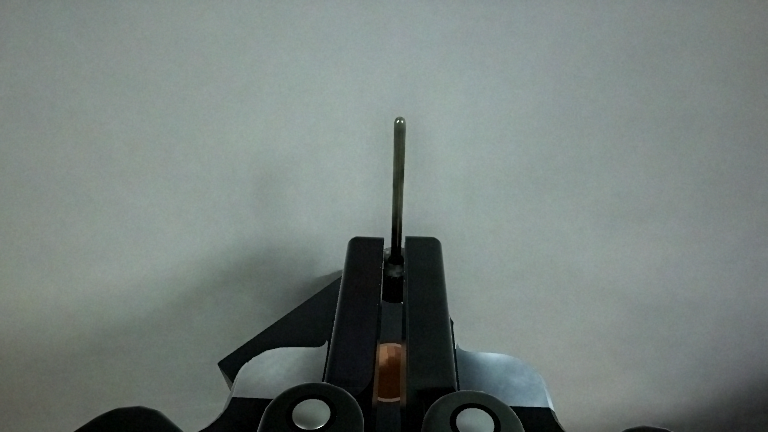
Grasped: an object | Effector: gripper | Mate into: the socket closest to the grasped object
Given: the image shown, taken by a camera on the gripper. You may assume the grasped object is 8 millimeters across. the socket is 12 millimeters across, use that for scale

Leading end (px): (394, 288)
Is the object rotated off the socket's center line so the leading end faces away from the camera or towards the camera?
Towards
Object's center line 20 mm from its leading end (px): (397, 212)
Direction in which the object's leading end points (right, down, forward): [-0.01, 0.73, 0.68]
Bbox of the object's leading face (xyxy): [374, 273, 415, 304]
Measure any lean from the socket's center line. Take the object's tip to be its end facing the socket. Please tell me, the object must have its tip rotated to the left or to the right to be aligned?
To the right.
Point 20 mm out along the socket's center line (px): (384, 313)
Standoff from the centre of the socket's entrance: 16.7 mm
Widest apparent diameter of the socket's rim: 59 px
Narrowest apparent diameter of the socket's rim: 53 px
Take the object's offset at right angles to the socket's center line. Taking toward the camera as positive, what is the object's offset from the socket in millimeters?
-7.9 mm
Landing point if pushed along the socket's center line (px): (397, 337)
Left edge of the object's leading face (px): (374, 289)
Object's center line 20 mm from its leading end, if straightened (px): (390, 214)
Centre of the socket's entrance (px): (389, 371)
